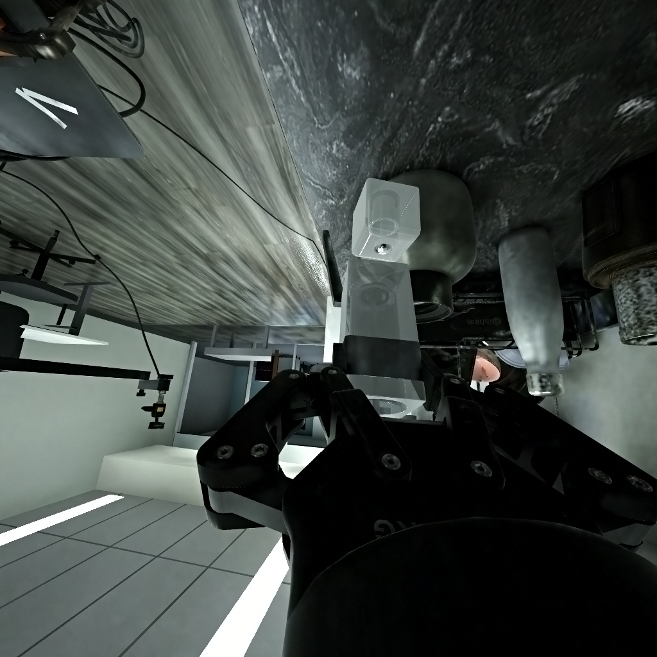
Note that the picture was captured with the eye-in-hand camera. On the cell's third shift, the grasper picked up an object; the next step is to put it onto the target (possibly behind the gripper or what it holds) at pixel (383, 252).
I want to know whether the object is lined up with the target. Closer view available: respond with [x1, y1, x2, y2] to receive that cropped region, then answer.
[330, 230, 460, 360]
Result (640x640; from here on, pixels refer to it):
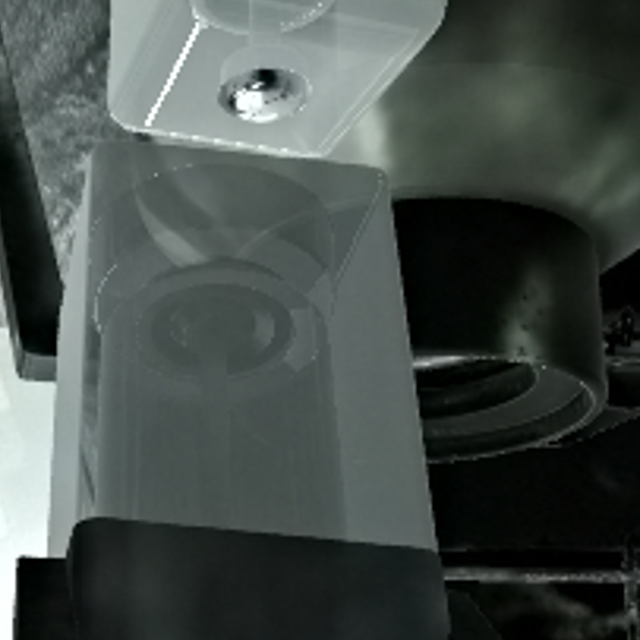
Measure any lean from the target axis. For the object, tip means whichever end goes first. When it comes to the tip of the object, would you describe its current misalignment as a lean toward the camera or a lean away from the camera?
Away
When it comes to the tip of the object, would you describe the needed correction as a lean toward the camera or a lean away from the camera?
Toward
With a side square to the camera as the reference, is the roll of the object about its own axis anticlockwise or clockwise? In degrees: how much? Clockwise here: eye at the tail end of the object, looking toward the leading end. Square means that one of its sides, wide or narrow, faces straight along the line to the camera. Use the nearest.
14 degrees clockwise
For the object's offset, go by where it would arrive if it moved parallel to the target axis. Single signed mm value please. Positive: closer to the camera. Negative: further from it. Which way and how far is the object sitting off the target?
2.3
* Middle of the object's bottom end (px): (210, 251)
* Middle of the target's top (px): (264, 110)
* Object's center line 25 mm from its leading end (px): (213, 369)
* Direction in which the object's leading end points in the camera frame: [0.07, -0.85, 0.52]
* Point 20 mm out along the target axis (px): (263, 212)
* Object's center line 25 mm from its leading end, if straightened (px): (208, 389)
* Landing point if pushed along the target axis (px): (212, 105)
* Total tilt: 16 degrees
